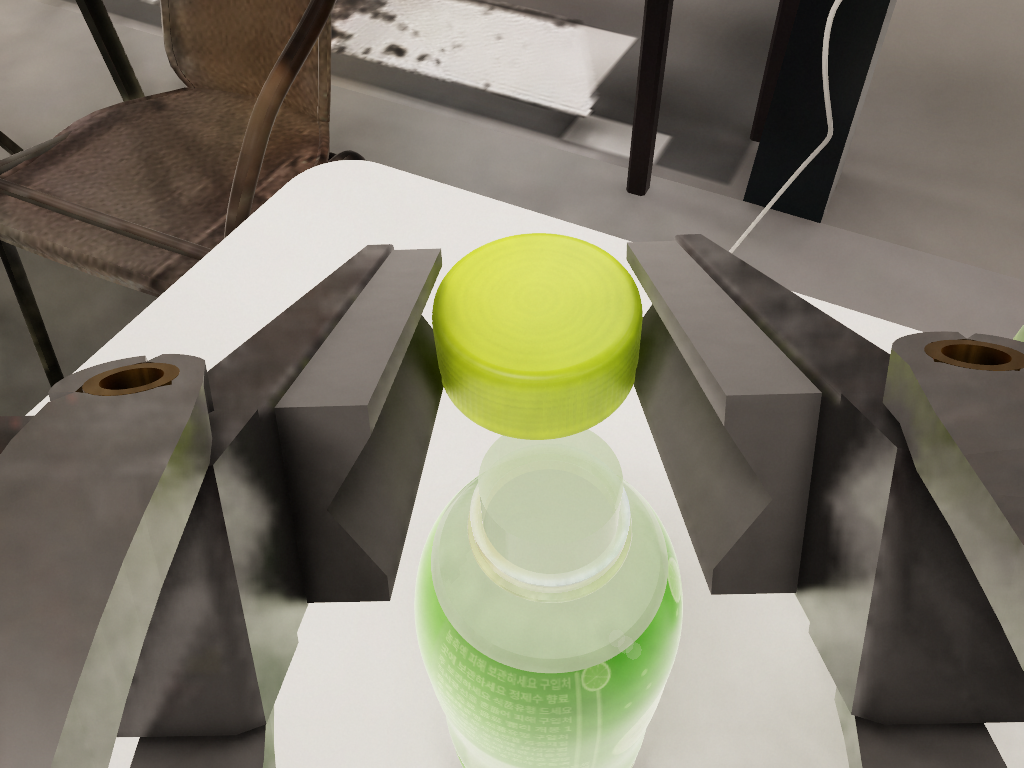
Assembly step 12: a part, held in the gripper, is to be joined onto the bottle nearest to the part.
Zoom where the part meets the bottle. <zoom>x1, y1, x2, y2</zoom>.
<zoom>420, 190, 790, 560</zoom>
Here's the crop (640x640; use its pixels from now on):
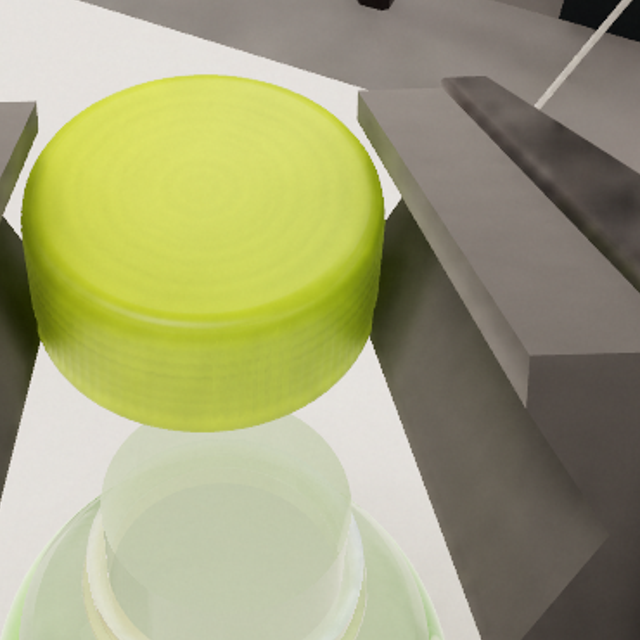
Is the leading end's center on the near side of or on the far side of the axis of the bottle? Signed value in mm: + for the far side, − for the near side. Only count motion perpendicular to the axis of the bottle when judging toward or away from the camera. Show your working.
Leading end at x=203, y=289, bottle at x=225, y=499
Gap along the axis ≈ 26.7 mm
Pushed straight on, it lands at x=204, y=455
Its miss has a component of 43.4 px to the far side
Scale that way ≈ 8.21 px/mm
Offset = 43.4 / 8.21 = 5.3 mm
So: 5.3
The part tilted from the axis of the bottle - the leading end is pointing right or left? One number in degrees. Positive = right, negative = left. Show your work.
Leading end at x=203, y=289
10 mm back along its center line: x=201, y=212
If it were straight, that would be at x=203, y=211
The difference has a component of 1.8 px left
At about 12.08 px/mm, that's 1.8 / 12.08 = 0.1 mm
Its back end leans asin(0.1 / 10) = 1° that way, so its leading end points right
So: 1
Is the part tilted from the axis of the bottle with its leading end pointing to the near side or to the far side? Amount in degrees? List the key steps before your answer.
If it were straight, the part would be seen about 41° from end-on
It's seen about 40° from end-on
Its back end leans 41 - 40 = 1° to the near side, so its leading end points to the far side
So: 1° to the far side
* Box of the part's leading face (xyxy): [33, 167, 377, 433]
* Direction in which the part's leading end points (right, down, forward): [0.04, 0.61, 0.79]
